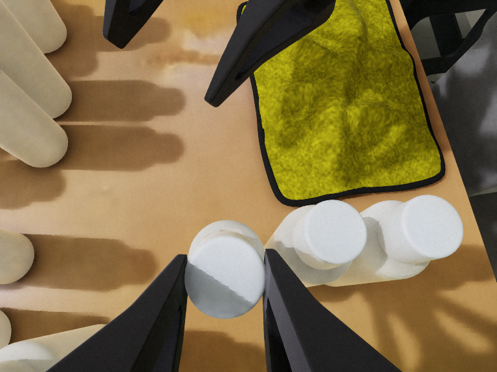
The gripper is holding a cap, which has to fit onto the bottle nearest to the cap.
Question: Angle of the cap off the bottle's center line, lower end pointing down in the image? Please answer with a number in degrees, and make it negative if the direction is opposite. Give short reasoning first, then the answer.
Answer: Lower end at x=226, y=265
20 mm back along its center line: x=225, y=276
If it were straight, that would be at x=225, y=261
The difference has a component of 14.5 px down in the image
At about 3.35 px/mm, that's 14.5 / 3.35 = 4.3 mm
Its back end leans asin(4.3 / 20) = 12° that way, so its lower end points up in the image
Answer: -12

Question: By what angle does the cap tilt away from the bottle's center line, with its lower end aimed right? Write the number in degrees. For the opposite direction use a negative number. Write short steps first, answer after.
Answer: Lower end at x=226, y=265
20 mm back along its center line: x=225, y=276
If it were straight, that would be at x=225, y=261
The difference has a component of 0.3 px right
At about 3.28 px/mm, that's 0.3 / 3.28 = 0.1 mm
Its back end leans asin(0.1 / 20) = 0° that way
Answer: 0

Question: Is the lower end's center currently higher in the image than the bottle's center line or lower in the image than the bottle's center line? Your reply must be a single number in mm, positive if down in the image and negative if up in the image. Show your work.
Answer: Lower end at x=226, y=265, bottle at x=226, y=250
Gap along the axis ≈ 8.8 mm
Pushed straight on, it lands at x=226, y=267
Its miss has a component of 16.3 px down in the image
Scale that way ≈ 2.63 px/mm
Offset = 16.3 / 2.63 = 6.2 mm
Answer: 6.2
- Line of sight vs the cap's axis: 9°
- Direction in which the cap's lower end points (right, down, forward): [-0.05, 0.06, 1.00]
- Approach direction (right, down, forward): [-0.05, 0.28, 0.96]
